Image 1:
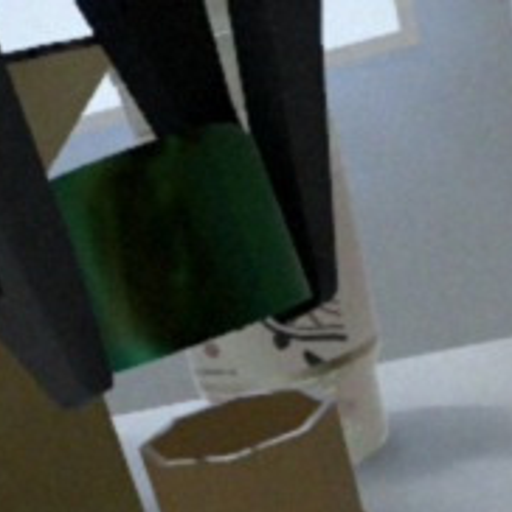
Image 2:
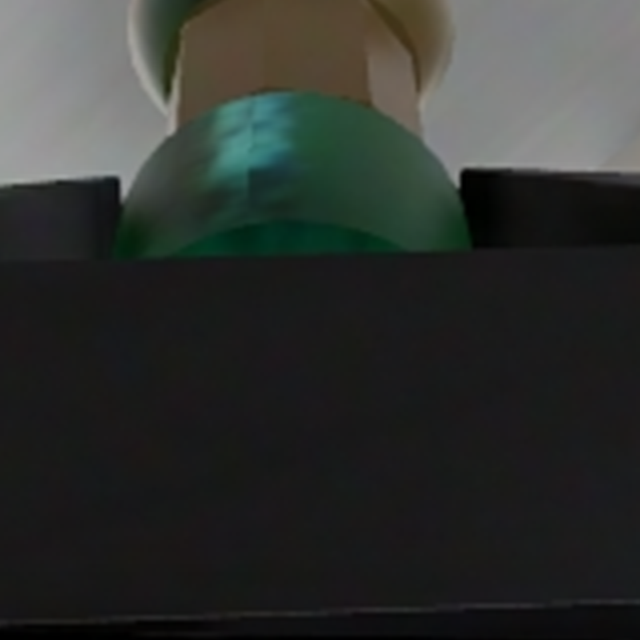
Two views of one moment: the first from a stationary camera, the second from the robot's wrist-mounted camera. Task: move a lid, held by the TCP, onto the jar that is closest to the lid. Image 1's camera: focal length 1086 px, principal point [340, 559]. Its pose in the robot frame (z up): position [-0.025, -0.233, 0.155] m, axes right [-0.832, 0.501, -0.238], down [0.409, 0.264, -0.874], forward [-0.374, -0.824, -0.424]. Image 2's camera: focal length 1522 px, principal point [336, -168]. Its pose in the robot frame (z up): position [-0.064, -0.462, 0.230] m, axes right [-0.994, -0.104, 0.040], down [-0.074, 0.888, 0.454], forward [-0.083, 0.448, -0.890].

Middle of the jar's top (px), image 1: [235, 422]
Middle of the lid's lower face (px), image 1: [196, 337]
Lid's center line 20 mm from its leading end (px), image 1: [137, 185]
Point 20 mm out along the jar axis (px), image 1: [190, 274]
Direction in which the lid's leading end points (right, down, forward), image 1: [0.33, 0.90, 0.28]
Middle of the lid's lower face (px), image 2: [293, 247]
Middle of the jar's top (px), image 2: [292, 194]
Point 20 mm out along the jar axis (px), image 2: [296, 347]
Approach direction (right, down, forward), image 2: [-0.04, -0.45, 0.89]
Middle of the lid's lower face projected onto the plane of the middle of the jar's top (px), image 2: [292, 165]
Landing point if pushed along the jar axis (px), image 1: [221, 419]
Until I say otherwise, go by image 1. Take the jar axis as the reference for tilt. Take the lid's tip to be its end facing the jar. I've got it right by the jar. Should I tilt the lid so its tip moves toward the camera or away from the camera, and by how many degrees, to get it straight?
Tip away from the camera, 9°
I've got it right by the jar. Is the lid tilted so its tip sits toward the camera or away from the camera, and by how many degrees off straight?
Tip toward the camera, 9°
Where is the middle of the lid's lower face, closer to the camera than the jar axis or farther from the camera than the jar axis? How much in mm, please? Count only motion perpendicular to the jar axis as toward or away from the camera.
Farther, 3.2 mm
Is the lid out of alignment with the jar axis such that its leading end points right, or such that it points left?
Right
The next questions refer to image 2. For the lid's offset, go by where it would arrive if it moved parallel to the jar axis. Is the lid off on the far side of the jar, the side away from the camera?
No
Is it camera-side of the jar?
Yes.
